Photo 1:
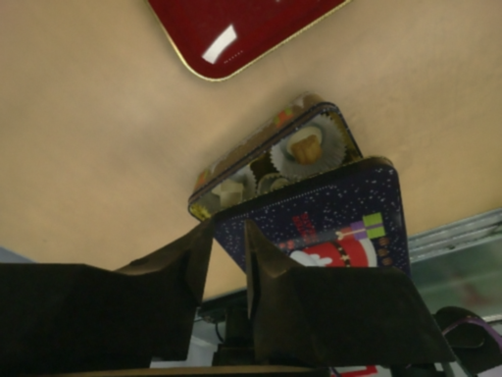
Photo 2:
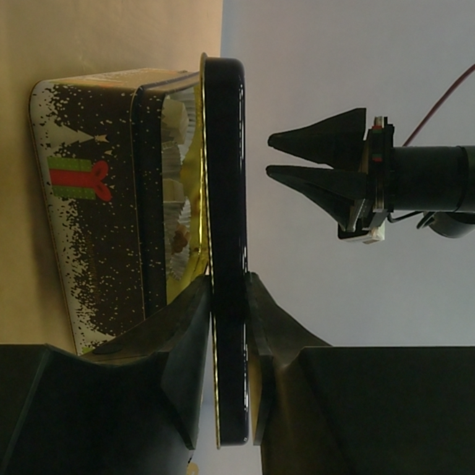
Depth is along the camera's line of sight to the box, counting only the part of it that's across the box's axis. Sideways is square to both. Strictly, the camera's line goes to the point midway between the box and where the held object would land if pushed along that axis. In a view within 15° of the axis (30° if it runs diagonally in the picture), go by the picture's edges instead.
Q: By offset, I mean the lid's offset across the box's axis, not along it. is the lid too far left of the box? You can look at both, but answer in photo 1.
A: no
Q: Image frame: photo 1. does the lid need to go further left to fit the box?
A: yes
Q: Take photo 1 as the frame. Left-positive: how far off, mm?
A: -8.5 mm
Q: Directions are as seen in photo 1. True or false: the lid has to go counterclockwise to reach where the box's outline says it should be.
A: True.
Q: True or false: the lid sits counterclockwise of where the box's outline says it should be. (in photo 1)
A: False.
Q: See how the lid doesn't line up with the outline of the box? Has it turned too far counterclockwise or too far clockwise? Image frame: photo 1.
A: clockwise
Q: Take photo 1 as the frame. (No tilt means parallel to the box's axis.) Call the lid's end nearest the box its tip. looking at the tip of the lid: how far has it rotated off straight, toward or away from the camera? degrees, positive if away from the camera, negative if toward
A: +4.7°
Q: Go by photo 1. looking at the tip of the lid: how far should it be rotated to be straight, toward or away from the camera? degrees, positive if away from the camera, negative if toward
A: -4.7°
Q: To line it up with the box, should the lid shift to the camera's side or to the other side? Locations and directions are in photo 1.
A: the camera's side
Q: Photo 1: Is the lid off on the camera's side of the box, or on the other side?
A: the other side
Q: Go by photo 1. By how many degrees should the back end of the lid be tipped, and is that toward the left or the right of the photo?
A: 5.6°, toward the right.
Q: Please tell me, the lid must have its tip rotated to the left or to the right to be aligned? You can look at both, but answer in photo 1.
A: To the left.
